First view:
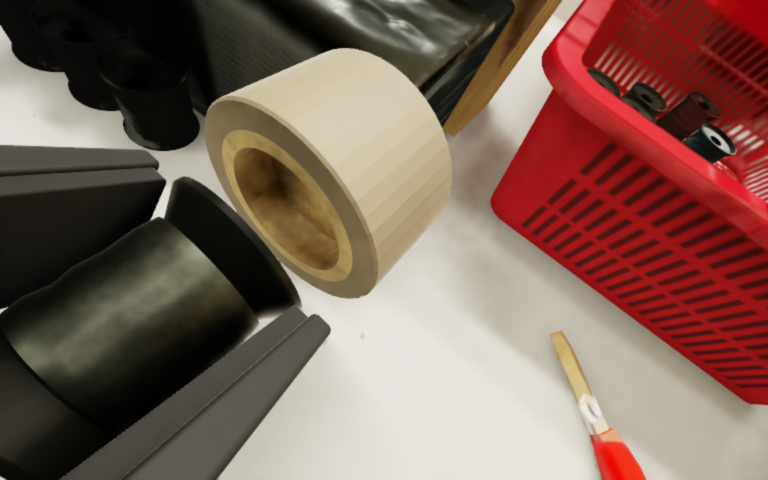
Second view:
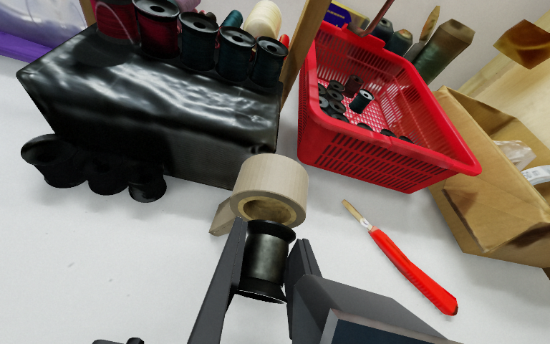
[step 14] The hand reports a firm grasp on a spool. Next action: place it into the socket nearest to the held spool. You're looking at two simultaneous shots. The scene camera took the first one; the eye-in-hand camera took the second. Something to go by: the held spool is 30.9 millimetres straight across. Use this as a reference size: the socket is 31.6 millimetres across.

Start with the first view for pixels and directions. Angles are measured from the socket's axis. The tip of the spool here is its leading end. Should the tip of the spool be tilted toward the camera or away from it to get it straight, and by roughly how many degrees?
Away from the camera, 3°
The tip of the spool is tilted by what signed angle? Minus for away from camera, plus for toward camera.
+3°
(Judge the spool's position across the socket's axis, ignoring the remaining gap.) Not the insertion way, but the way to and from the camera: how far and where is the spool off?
6.9 mm too close to the camera
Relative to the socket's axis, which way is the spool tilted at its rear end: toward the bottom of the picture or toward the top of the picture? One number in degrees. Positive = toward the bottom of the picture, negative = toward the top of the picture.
1
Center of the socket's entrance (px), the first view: (284, 214)
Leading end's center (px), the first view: (240, 250)
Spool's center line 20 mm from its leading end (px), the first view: (132, 333)
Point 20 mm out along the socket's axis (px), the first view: (204, 273)
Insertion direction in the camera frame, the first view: [0.59, -0.60, 0.54]
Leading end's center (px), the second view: (270, 231)
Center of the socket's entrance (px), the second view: (266, 212)
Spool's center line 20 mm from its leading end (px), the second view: (262, 267)
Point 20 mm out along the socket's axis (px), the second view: (260, 242)
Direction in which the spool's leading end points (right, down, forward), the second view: [0.19, -0.79, 0.59]
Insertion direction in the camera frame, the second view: [0.17, -0.77, 0.62]
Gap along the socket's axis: 14.1 mm
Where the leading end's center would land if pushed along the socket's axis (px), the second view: (274, 210)
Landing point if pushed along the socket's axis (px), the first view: (297, 208)
